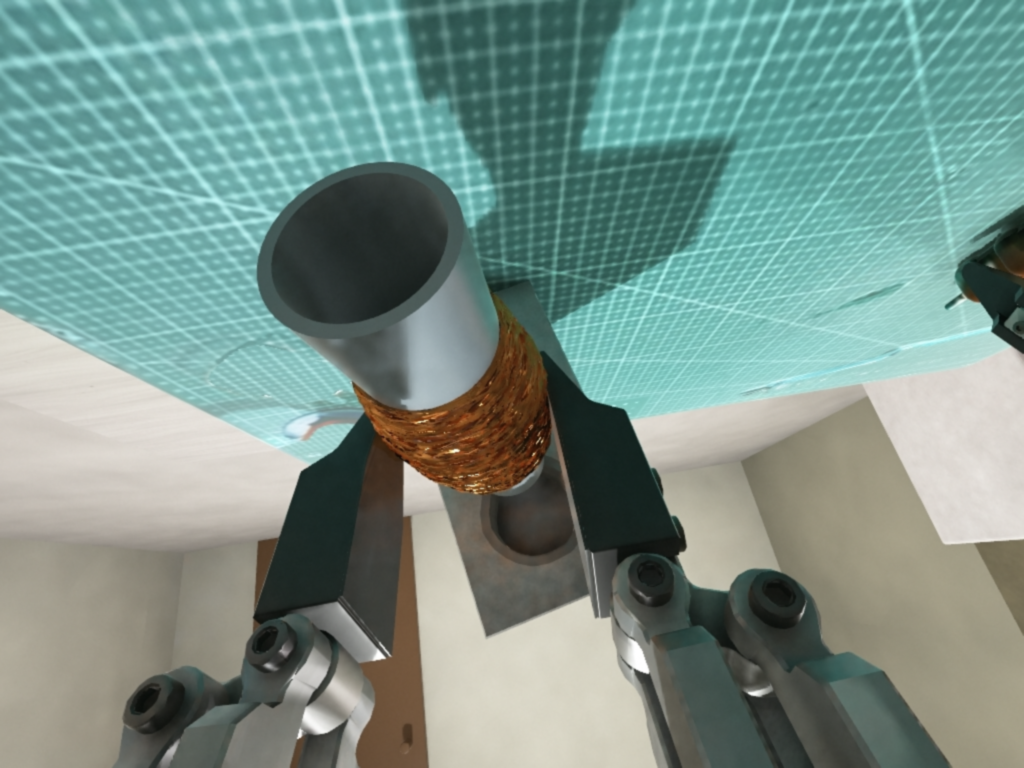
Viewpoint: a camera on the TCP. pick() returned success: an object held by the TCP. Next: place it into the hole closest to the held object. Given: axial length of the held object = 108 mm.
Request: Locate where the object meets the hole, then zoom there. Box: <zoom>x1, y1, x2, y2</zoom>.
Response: <zoom>330, 250, 700, 620</zoom>
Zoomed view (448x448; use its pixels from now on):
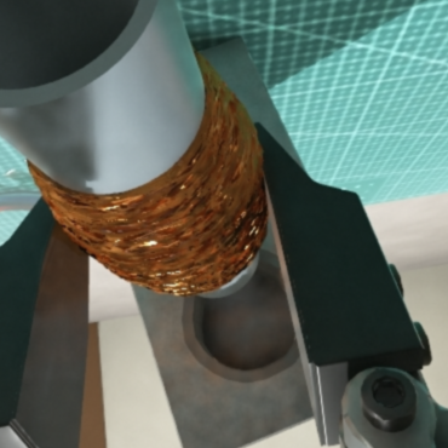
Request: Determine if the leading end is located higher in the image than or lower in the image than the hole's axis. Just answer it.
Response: higher
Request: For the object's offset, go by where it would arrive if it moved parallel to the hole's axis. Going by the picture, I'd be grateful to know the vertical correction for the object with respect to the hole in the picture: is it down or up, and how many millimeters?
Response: Down, 15 mm
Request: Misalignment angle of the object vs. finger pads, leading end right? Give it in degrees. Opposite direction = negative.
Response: 2
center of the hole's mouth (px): [246, 312]
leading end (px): [214, 252]
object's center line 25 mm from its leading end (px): [197, 227]
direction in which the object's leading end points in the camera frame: [0.14, 0.38, 0.91]
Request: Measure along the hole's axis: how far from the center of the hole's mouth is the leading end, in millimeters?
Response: Hard to tell when looking along the axis: about 0 to 14 mm. A side view would settle it.
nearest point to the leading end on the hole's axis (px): [245, 309]
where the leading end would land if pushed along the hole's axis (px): [215, 256]
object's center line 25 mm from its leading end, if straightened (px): [204, 226]
